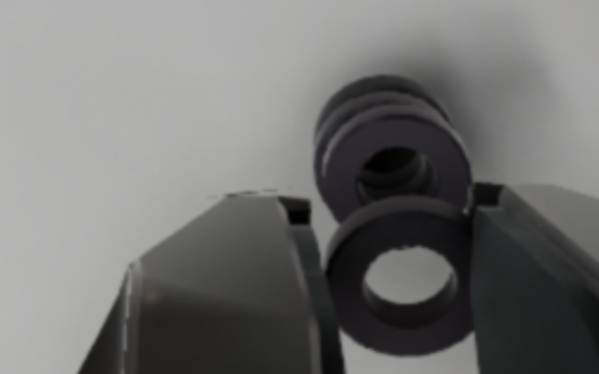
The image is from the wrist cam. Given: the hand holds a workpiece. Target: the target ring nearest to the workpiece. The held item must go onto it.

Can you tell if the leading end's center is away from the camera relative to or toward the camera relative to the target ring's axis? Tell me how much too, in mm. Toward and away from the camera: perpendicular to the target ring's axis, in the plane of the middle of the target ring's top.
toward, 2 mm
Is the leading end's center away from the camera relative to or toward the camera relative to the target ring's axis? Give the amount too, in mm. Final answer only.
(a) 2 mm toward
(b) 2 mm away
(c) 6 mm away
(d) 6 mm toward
a
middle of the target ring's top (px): [397, 184]
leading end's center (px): [407, 266]
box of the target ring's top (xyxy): [323, 115, 472, 251]
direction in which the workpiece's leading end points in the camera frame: [0.01, -0.37, 0.93]
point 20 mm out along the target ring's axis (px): [425, 345]
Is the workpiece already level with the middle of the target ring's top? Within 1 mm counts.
no
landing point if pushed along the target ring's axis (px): [387, 150]
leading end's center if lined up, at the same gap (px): [418, 304]
